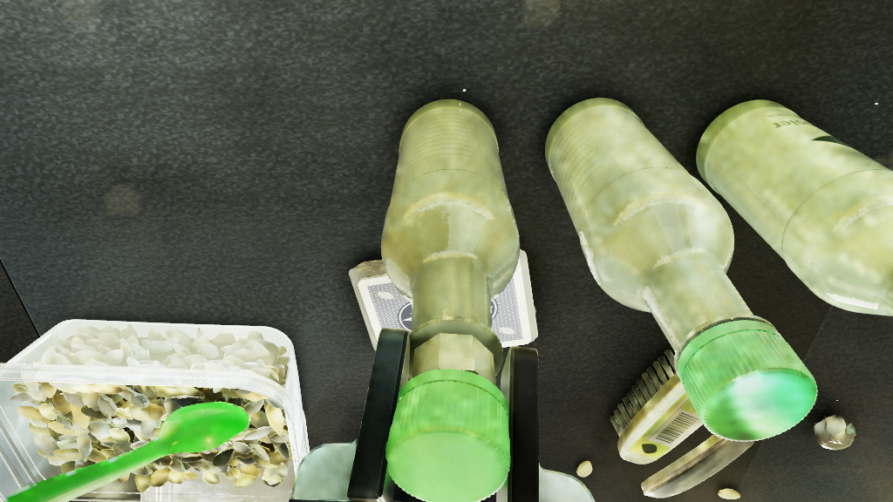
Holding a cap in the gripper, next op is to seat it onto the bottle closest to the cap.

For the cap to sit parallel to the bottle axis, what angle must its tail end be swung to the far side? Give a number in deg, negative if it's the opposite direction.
2
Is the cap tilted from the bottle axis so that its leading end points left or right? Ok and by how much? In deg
right, 5°
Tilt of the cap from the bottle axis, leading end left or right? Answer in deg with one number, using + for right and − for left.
5
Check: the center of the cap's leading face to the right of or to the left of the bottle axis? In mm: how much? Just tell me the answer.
left, 0.2 mm
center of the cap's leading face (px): (451, 410)
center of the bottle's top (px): (452, 400)
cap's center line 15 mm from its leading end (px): (446, 466)
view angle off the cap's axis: 47°
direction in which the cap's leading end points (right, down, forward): [0.08, -0.51, 0.86]
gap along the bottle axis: 3.3 mm
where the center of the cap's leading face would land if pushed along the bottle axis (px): (451, 399)
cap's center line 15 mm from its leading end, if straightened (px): (452, 468)
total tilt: 5°
